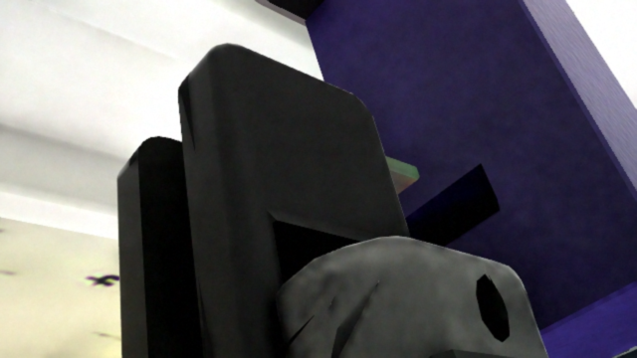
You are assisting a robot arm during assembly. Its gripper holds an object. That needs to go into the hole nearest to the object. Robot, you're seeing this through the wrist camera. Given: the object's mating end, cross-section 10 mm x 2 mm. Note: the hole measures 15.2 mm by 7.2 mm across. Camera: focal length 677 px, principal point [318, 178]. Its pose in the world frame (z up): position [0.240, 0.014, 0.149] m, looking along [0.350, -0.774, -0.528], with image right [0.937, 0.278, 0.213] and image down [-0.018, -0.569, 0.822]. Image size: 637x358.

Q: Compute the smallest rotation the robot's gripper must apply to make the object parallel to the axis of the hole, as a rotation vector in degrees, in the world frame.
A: [0, 0, -1]
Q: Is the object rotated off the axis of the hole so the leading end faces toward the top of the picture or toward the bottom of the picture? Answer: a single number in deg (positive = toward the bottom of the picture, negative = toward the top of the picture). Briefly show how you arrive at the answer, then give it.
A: Leading end at [392, 192]
10 mm back along its center line: [339, 176]
If it were straight, that would be at [339, 176]
The difference has a component of 0.4 px toward the bottom of the picture
At about 7.88 px/mm, that's 0.4 / 7.88 = 0.1 mm
Its tail end leans asin(0.1 / 10) = 1° that way, so its leading end points toward the top of the picture
Answer: -1
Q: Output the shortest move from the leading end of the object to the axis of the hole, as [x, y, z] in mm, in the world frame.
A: [1.6, 3.5, 4.8]
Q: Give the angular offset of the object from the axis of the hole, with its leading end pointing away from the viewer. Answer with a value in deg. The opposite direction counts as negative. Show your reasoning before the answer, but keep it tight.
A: If it were straight, the object would be seen about 44° from end-on
It's seen about 44° from end-on
Its tail end leans 44 - 44 = 0°
Answer: 0
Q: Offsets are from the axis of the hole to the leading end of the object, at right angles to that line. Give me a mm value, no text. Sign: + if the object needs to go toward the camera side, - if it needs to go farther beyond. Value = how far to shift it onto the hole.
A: 6.1
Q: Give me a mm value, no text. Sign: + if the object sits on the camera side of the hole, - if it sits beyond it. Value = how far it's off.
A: -6.1
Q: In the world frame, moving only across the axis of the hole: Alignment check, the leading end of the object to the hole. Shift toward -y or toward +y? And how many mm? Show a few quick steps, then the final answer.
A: Move toward the bottom of the picture ≈ 0.8 mm, along [-0.29, -0.63, 0.72]
Move away from the viewer ≈ -6.1 mm, along [-0.30, -0.65, -0.70]
y: 0.8 × -0.63 + -6.1 × -0.65 = 3.5 mm
Answer: 3.5 mm +y
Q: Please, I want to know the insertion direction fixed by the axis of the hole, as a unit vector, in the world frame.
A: [0.91, -0.42, 0.00]
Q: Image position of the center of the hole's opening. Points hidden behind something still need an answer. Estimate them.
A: [447, 215]
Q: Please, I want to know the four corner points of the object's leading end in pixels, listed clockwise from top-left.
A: [365, 205], [416, 166], [420, 179], [369, 217]
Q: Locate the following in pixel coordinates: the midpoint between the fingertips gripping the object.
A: [239, 133]
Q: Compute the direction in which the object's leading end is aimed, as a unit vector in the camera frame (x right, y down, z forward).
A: [0.74, 0.22, 0.63]
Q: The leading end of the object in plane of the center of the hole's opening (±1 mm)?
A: no
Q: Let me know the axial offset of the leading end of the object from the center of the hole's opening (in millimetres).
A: 5.0
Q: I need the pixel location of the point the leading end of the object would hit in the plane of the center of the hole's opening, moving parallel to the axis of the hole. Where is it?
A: [415, 200]
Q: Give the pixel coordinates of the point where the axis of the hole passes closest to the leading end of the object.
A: [423, 208]
